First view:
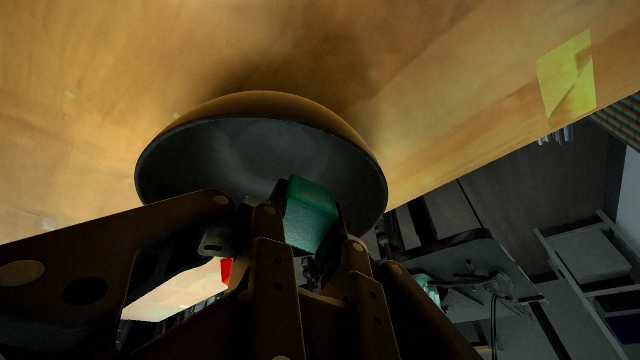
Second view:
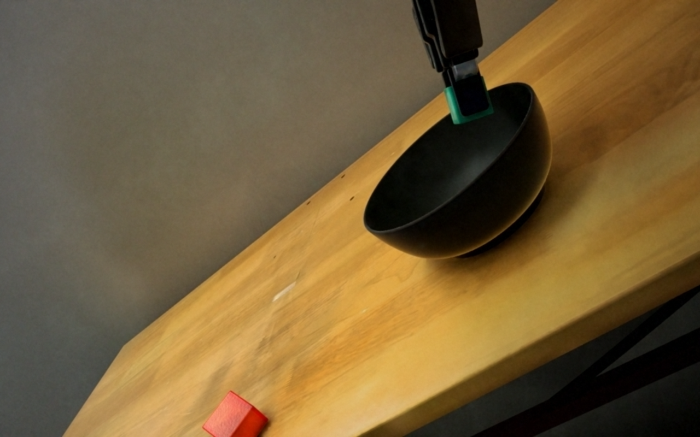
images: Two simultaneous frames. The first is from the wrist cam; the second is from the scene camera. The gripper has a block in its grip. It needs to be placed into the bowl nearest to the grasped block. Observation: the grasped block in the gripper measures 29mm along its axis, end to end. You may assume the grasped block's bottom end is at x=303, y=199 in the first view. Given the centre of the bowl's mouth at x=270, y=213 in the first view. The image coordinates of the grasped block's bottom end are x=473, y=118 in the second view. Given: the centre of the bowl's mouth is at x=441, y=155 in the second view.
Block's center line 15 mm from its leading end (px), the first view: x=302, y=212
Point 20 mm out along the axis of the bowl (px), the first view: x=267, y=238
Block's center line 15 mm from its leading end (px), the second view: x=467, y=100
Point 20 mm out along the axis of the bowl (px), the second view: x=426, y=137
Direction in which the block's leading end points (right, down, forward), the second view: [0.32, 0.94, 0.14]
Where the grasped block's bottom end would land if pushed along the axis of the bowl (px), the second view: x=479, y=126
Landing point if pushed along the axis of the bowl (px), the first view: x=303, y=189
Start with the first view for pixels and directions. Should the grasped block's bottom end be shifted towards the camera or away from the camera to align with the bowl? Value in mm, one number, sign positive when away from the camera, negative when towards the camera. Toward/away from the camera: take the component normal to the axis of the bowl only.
31.3
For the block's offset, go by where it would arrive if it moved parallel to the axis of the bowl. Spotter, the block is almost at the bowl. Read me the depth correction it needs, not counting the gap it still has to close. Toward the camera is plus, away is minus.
-31.3 mm
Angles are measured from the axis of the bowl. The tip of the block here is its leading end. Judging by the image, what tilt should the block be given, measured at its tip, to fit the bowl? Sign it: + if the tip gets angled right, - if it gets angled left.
-2.4°
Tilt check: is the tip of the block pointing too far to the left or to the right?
right
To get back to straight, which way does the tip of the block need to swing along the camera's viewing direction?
Toward the camera
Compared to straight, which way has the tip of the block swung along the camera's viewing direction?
Away from the camera
